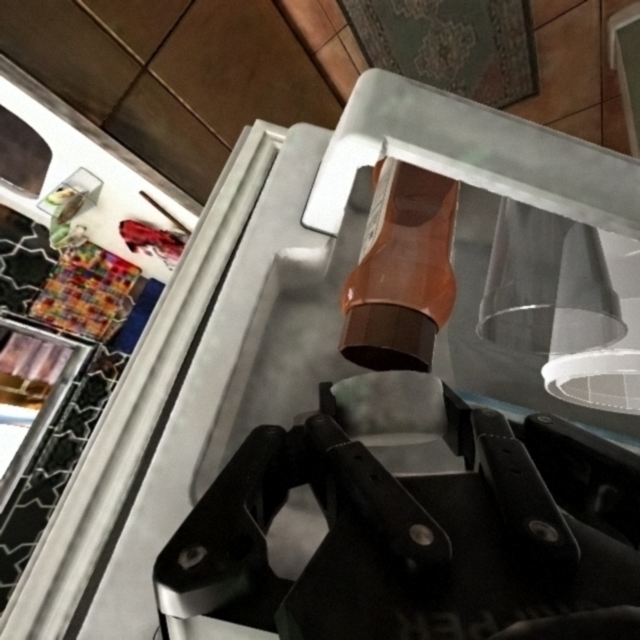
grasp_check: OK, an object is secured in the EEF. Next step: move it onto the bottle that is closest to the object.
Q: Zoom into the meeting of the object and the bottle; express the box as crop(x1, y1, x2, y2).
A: crop(300, 310, 490, 500)
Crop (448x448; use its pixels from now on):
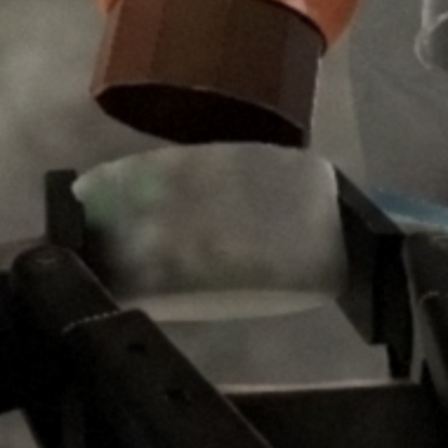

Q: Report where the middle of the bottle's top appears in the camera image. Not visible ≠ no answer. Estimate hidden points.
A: (195, 122)

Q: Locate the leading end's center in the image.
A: (198, 185)

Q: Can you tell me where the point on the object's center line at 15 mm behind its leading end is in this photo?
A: (207, 258)

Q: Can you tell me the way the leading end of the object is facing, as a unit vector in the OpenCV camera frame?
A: [-0.02, -0.87, 0.49]

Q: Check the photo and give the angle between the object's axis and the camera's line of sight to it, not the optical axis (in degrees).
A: 74°

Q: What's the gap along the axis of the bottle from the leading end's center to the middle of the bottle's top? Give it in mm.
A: 12.8 mm

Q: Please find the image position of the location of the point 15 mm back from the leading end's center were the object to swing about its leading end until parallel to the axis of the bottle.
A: (185, 257)

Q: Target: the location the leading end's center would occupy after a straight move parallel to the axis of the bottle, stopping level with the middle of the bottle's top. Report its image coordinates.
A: (208, 127)

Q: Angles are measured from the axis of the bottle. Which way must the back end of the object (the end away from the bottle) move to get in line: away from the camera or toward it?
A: Away from the camera

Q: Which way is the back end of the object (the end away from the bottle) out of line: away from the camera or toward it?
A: Toward it

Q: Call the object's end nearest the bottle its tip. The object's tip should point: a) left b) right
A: b

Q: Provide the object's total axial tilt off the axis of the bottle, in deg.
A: 17°
